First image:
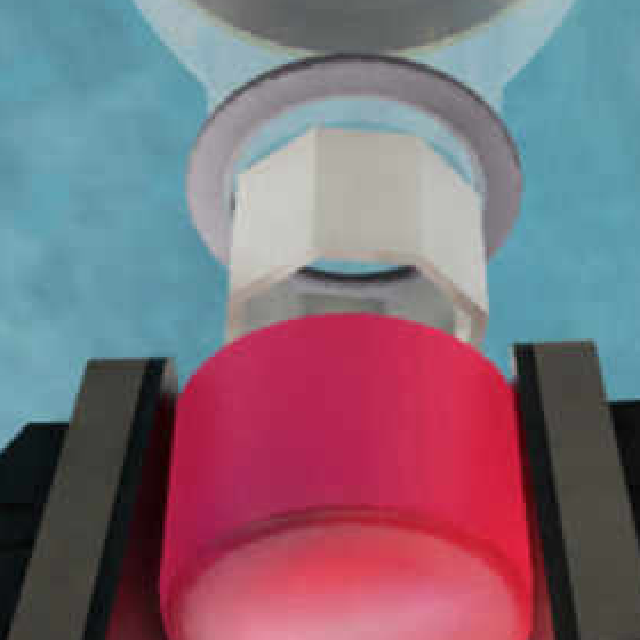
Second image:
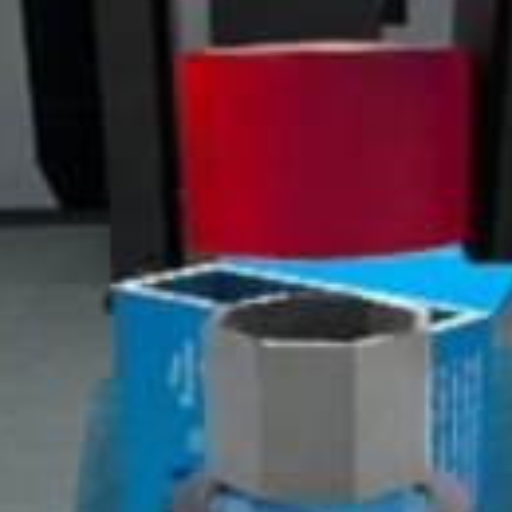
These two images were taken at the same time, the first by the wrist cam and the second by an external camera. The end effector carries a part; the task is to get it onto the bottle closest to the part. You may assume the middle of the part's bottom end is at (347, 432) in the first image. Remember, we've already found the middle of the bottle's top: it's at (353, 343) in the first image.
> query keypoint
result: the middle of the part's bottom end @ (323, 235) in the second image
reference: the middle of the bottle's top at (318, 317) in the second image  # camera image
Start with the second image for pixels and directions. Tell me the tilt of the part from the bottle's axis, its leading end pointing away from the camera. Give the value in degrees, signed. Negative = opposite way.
-1
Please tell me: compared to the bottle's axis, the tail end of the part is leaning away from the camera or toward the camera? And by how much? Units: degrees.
1 deg away
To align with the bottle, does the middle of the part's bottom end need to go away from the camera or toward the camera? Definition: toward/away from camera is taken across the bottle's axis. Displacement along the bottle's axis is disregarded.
toward
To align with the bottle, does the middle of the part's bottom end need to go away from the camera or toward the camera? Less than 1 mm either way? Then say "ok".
toward
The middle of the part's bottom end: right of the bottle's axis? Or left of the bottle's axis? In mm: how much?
0.6 mm right
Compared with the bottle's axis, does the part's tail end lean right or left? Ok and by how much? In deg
1 deg left
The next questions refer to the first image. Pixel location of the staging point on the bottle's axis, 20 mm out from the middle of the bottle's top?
(353, 525)
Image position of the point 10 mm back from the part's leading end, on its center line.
(348, 528)
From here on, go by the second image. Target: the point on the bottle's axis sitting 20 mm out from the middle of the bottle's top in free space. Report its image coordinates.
(316, 123)
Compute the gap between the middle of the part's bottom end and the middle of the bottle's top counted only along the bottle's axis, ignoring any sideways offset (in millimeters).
8.2
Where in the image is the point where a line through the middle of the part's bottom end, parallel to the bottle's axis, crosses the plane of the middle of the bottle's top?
(323, 312)
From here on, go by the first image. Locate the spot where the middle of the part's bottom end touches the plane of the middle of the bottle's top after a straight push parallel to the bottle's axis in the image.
(347, 361)
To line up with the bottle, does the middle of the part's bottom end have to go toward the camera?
yes
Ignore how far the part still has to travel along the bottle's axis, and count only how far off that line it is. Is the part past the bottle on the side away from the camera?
Yes
